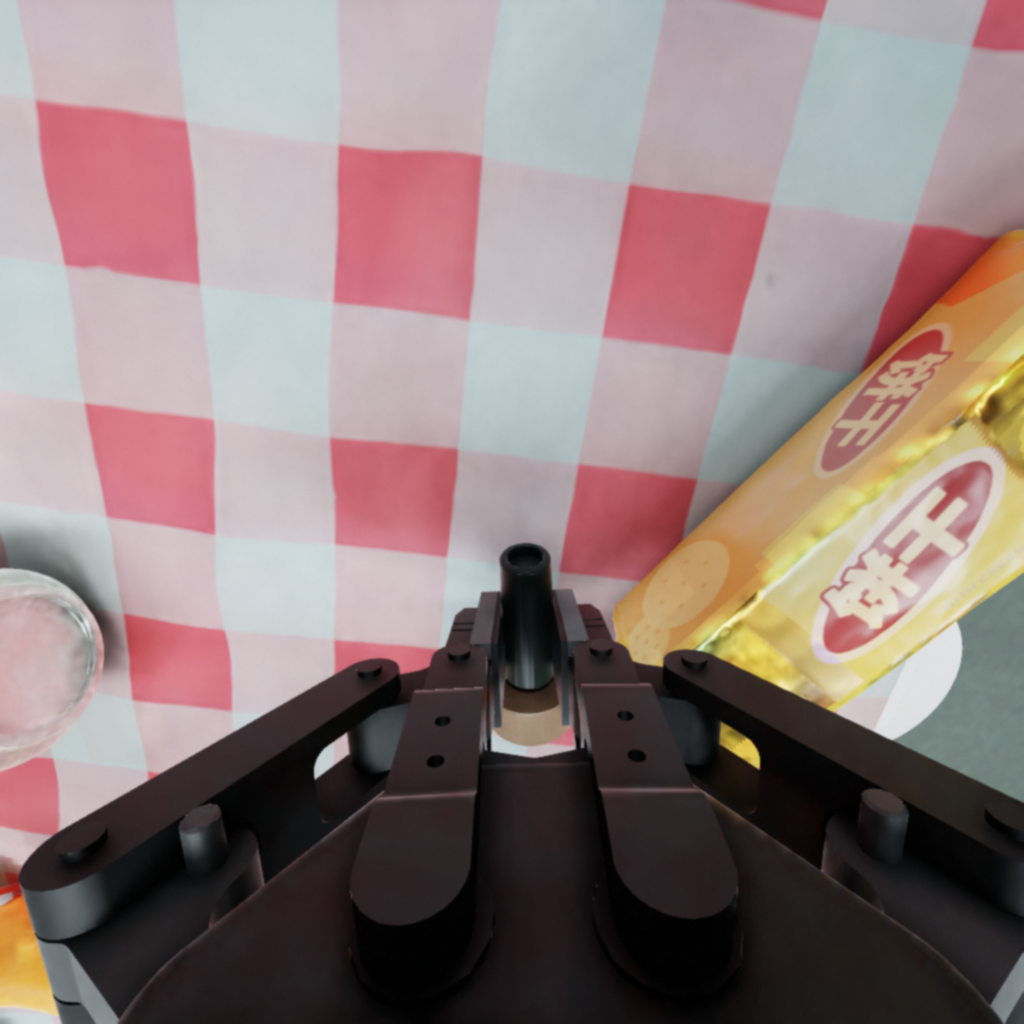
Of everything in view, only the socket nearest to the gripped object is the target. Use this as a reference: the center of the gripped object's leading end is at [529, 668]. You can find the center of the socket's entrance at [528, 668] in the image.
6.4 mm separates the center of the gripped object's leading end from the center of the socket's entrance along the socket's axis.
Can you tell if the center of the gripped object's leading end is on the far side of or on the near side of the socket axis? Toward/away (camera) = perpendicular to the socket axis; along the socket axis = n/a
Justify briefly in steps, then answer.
Leading end at [529, 668], socket at [528, 668]
Gap along the axis ≈ 6.4 mm
Pushed straight in, it lands at [529, 680]
Its miss has a component of 12.2 px to the near side
Scale that way ≈ 2.64 px/mm
Offset = 12.2 / 2.64 = 4.6 mm
Answer: Near side
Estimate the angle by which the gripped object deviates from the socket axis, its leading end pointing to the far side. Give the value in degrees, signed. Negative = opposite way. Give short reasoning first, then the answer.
If it were straight, the gripped object would be seen about 36° from end-on
It's seen about 41° from end-on
Its back end leans 41 - 36 = 5° to the far side, so its leading end points to the near side
Answer: -5
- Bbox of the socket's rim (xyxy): [501, 646, 555, 692]
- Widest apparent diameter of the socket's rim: 55 px
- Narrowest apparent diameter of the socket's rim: 46 px
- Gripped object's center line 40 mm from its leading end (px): [525, 567]
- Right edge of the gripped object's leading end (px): [555, 667]
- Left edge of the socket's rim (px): [501, 669]
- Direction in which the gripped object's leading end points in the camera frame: [0.04, 0.85, 0.52]
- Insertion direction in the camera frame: [0.05, 0.81, 0.59]
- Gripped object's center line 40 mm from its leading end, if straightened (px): [525, 575]
